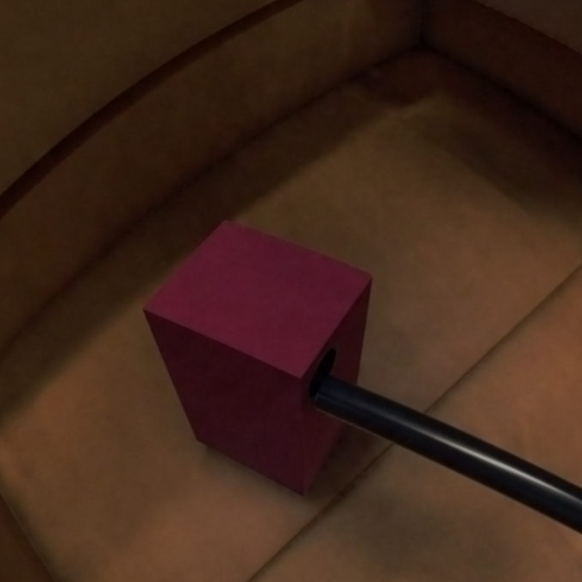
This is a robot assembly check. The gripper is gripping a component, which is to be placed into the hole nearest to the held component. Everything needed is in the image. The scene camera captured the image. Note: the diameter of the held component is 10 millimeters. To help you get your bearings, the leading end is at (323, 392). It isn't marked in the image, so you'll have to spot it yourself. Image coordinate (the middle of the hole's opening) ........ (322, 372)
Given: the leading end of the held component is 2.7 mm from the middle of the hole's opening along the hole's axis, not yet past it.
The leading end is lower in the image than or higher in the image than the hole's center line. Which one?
lower

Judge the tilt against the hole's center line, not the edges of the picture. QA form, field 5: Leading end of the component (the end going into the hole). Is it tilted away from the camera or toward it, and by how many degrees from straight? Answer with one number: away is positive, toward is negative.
8.3°

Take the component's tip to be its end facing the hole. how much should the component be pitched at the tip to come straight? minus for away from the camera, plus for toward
+8.3°
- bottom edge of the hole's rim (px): (310, 397)

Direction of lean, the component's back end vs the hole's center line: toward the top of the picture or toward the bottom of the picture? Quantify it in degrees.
3.1 degrees up

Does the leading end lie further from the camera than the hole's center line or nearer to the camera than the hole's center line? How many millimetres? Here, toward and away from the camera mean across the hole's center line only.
1 mm nearer
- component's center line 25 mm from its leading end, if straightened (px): (410, 434)
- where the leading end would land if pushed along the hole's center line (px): (314, 387)
